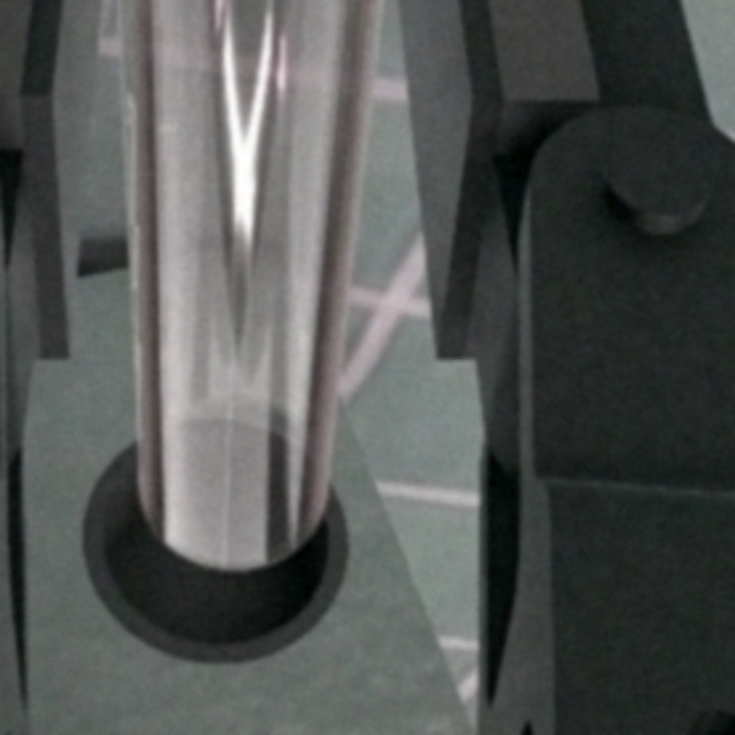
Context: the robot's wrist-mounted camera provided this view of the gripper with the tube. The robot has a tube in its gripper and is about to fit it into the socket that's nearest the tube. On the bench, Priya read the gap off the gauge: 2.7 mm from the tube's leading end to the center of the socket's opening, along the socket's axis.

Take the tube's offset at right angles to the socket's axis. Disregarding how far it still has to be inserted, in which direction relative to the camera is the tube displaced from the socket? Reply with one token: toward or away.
away

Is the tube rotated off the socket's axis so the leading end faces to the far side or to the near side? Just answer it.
far side

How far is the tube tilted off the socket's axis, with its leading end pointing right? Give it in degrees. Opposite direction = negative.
4.7

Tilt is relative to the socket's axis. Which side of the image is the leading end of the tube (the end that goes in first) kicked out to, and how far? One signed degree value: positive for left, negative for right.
-4.7°
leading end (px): (234, 482)
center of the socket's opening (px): (216, 535)
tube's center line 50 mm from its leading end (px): (243, 211)
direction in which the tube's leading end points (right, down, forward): [-0.06, 0.64, 0.76]
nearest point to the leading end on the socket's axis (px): (219, 522)
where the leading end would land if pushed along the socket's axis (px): (231, 495)
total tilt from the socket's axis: 6.8 deg
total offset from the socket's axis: 4.8 mm
